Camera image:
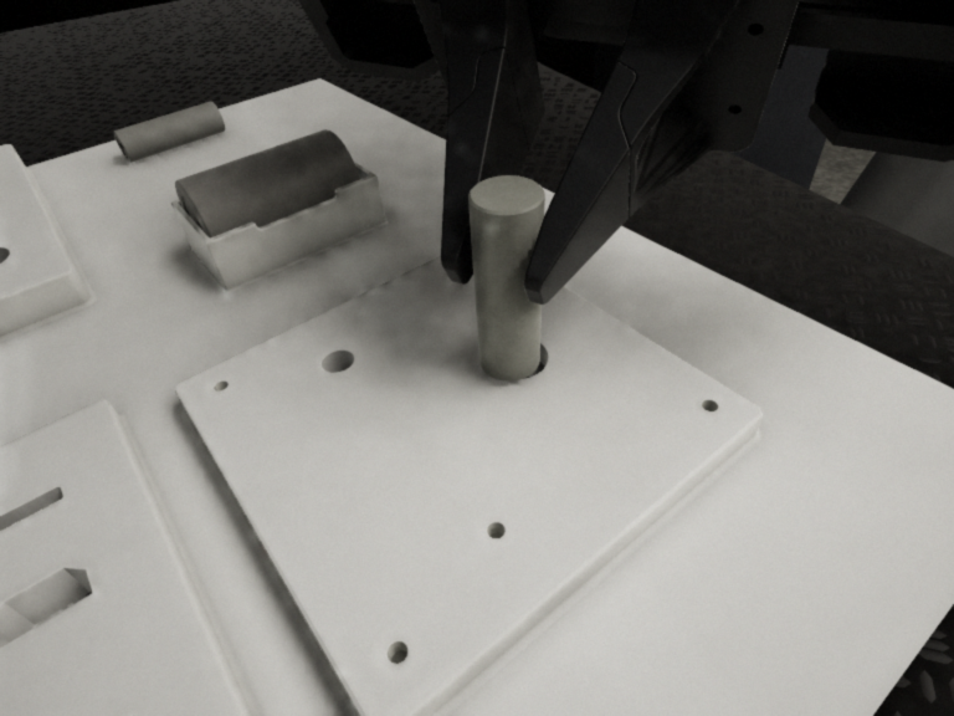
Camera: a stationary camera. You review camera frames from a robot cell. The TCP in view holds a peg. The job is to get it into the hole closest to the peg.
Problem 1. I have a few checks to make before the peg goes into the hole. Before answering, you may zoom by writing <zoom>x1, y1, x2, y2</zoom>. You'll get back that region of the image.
<zoom>340, 100, 690, 450</zoom>
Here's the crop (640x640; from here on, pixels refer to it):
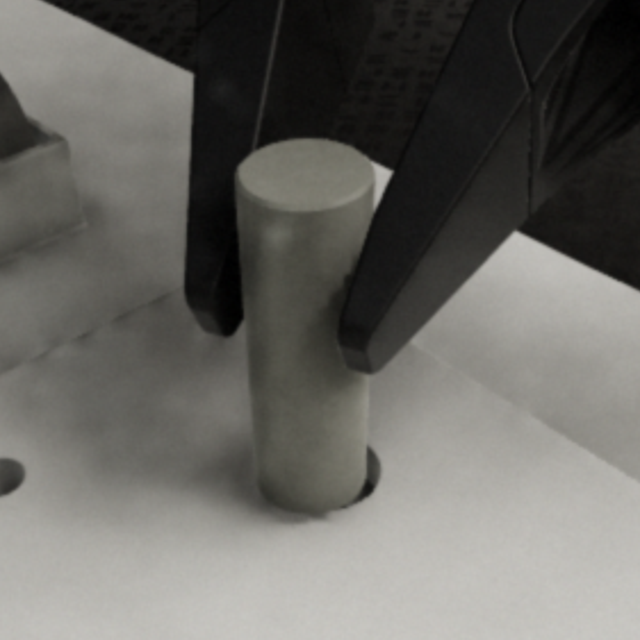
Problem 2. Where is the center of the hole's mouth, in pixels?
x=321, y=469
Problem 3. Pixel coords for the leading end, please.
x=310, y=476
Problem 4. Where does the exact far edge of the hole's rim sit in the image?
x=320, y=431
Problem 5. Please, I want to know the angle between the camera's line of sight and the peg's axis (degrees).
45°
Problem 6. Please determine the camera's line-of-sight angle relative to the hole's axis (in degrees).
47°
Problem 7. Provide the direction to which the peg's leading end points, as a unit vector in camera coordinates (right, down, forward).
[0.05, 0.71, 0.70]
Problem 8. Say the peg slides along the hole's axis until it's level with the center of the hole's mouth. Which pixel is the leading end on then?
x=310, y=483
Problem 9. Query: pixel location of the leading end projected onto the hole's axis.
x=321, y=462
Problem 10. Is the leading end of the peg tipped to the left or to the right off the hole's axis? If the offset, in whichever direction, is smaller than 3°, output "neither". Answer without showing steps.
neither
